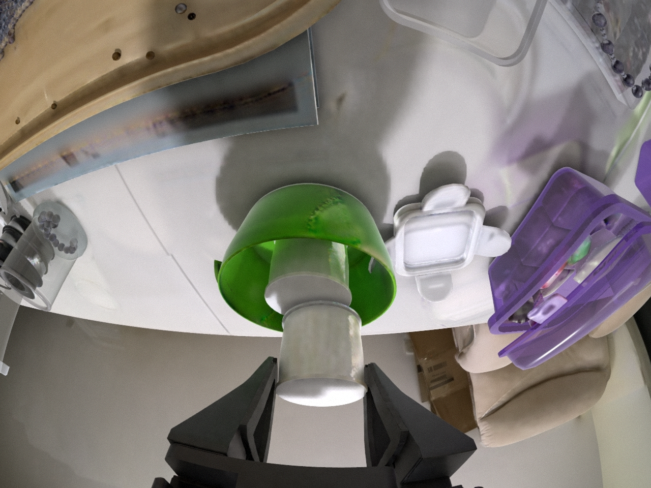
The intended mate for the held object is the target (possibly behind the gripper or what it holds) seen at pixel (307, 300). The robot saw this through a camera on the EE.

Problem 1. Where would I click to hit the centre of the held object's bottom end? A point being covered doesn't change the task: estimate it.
(321, 324)
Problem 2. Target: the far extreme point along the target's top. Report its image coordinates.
(307, 320)
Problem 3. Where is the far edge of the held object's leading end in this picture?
(320, 343)
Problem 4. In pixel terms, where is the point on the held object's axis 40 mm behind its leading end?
(321, 384)
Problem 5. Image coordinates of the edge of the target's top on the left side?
(264, 298)
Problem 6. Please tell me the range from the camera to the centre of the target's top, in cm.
15.8 cm
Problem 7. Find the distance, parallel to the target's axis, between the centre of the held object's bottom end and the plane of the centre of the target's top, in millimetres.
3.9 mm
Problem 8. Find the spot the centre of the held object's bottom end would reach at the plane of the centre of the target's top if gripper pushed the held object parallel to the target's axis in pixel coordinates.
(321, 318)
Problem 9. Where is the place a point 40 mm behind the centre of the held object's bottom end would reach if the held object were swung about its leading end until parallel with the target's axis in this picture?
(320, 387)
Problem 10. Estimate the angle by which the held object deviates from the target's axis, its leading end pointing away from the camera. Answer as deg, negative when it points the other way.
6.9
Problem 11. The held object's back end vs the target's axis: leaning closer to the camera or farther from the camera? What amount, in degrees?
closer, 6.9°
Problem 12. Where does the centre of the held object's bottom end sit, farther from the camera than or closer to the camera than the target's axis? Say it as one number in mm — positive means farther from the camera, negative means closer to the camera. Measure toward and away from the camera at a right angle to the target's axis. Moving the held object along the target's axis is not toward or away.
21.4
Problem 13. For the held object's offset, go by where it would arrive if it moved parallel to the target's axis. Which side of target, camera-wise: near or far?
Far.
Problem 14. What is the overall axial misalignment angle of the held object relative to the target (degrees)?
6.9°
